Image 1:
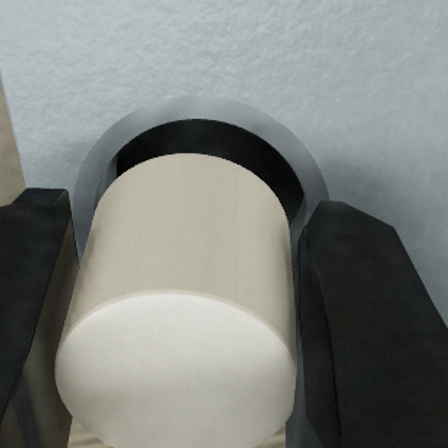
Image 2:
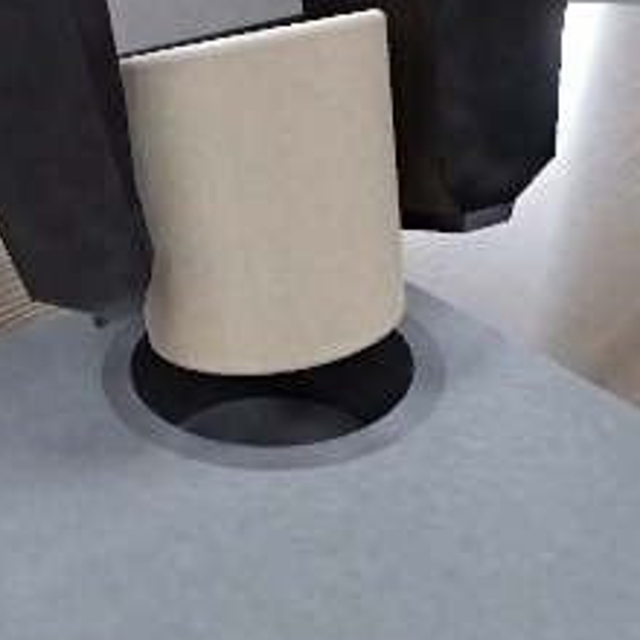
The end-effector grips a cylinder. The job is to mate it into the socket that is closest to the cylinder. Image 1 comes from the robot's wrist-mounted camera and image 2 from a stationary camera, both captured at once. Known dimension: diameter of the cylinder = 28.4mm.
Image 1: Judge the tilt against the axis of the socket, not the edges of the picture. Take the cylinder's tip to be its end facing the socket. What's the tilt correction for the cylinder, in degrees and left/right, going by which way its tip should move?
5.0° right
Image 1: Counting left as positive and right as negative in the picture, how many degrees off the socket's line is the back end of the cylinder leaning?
-5.0°
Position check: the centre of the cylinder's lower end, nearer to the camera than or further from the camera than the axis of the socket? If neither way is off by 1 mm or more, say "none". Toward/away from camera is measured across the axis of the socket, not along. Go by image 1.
none
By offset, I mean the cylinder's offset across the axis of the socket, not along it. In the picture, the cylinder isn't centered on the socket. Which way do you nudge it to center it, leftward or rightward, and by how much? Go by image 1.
Rightward, 0.8 mm
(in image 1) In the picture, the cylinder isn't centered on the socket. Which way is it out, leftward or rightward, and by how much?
Leftward, 0.8 mm
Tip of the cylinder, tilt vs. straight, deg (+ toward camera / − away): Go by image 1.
9.0°
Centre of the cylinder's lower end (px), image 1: (190, 237)
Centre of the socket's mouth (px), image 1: (199, 223)
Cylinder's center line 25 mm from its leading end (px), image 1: (178, 358)
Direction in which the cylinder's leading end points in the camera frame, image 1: [0.08, -0.62, 0.78]
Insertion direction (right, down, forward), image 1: [0.13, -0.47, 0.87]
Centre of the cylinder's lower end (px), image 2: (273, 318)
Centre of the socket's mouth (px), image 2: (268, 355)
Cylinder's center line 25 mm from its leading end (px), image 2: (240, 90)
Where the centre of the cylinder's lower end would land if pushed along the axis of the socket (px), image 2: (274, 353)
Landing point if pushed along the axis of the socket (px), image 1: (193, 223)
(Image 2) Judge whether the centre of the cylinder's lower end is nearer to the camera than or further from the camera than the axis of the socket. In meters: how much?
Further, 0.0005 m
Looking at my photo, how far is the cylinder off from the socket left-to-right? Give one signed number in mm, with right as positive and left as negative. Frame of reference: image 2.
+0.7 mm
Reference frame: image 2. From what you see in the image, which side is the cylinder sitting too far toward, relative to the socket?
The right
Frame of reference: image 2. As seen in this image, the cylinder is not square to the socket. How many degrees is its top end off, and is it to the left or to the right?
6.7 degrees, to the left
